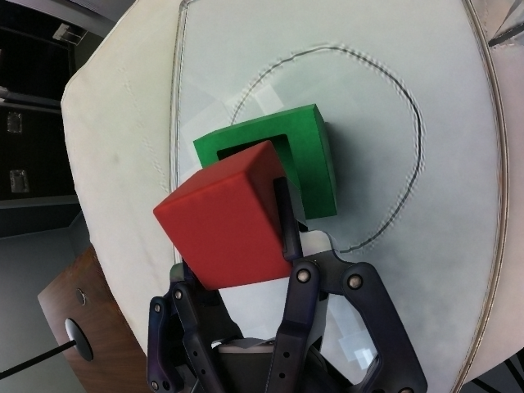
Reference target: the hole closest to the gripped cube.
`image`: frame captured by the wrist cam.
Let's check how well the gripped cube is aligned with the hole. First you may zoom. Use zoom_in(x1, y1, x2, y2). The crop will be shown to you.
zoom_in(160, 80, 330, 250)
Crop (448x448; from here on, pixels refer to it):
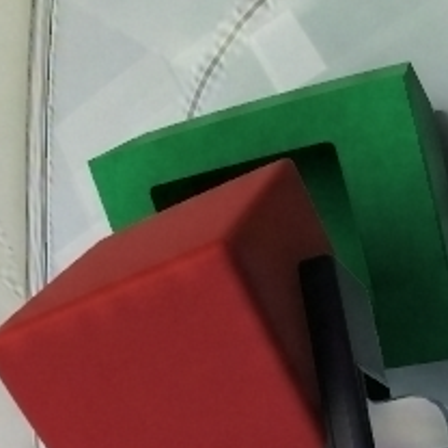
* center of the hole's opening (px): (265, 258)
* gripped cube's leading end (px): (239, 299)
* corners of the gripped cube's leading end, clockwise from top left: (98, 239), (292, 153), (385, 360), (198, 414)
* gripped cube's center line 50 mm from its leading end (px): (161, 434)
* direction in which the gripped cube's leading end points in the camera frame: [0.21, -0.44, 0.87]
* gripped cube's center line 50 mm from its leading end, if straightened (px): (155, 430)
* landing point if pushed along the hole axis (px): (270, 251)

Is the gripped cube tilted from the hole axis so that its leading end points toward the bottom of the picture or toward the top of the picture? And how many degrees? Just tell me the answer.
up, 1°

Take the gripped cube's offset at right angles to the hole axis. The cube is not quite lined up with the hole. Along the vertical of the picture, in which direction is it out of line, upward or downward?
Upward

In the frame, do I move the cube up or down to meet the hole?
down

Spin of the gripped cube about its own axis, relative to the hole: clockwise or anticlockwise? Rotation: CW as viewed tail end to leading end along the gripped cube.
anticlockwise

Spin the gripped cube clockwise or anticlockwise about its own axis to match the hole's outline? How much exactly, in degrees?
clockwise, 9°
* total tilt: 1°
